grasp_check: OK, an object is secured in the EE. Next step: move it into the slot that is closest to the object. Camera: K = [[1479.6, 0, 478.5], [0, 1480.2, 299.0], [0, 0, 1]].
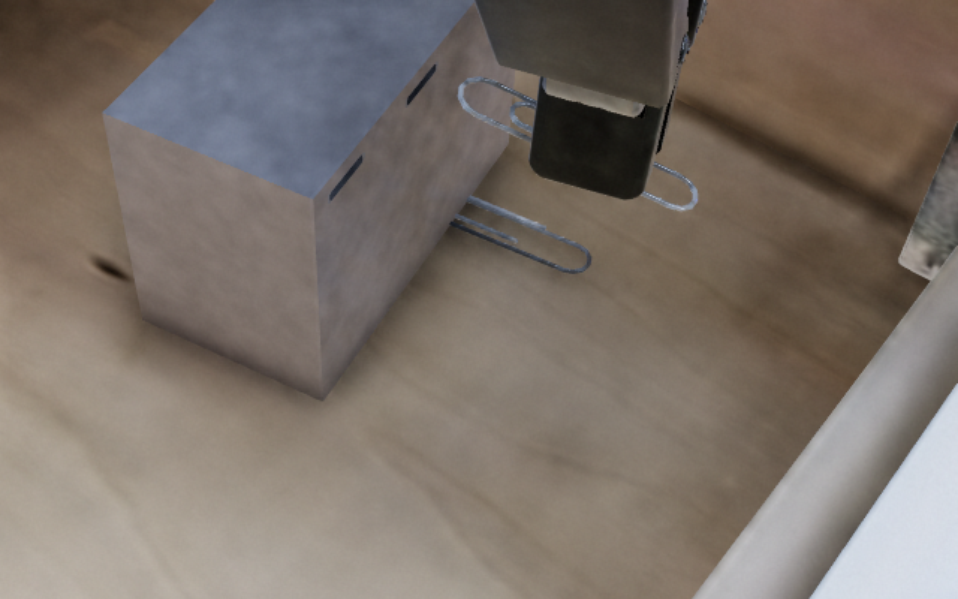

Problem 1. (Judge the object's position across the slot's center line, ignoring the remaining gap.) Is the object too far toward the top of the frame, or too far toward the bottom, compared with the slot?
Too far toward the top
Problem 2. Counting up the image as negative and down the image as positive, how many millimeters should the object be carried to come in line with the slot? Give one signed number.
+2 mm
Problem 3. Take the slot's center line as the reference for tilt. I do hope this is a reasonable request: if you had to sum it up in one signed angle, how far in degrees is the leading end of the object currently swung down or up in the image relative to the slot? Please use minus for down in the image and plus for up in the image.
+4°
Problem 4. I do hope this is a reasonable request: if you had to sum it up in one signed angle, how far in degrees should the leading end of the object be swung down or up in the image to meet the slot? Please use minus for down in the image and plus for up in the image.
-4°
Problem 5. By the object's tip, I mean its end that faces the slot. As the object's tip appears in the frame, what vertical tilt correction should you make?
Tip tilted down
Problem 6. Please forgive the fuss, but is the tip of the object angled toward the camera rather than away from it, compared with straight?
Yes
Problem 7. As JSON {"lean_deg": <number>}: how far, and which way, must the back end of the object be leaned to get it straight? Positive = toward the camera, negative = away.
{"lean_deg": 16}
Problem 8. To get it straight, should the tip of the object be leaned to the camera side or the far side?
Lean it 16° to the far side.
